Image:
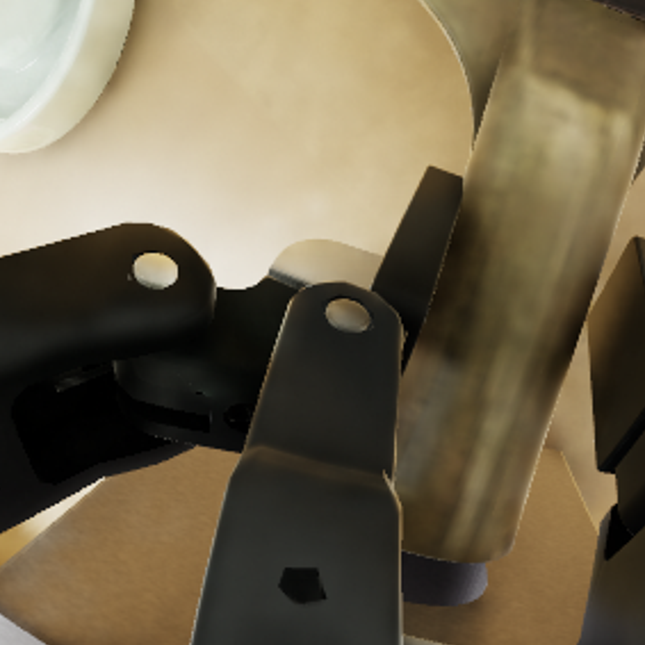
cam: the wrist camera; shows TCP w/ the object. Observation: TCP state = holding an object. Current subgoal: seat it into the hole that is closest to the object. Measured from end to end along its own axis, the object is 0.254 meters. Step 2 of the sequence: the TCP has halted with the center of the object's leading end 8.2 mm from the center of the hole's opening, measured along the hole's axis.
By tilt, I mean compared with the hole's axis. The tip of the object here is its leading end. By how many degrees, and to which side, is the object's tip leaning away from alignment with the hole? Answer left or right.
2.0 degrees, left
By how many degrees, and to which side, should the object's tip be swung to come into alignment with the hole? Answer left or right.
2.0 degrees, right
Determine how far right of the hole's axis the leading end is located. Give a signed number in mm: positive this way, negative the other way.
2.8
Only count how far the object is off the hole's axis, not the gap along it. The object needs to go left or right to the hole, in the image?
Left
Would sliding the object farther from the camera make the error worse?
Yes
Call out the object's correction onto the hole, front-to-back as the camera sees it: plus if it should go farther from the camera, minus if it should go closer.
-2.2 mm
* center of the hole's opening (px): (394, 552)
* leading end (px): (421, 520)
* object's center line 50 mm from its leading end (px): (507, 285)
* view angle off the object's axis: 56.1°
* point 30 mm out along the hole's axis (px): (434, 426)
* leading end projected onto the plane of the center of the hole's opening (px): (411, 551)
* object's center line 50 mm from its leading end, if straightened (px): (497, 282)
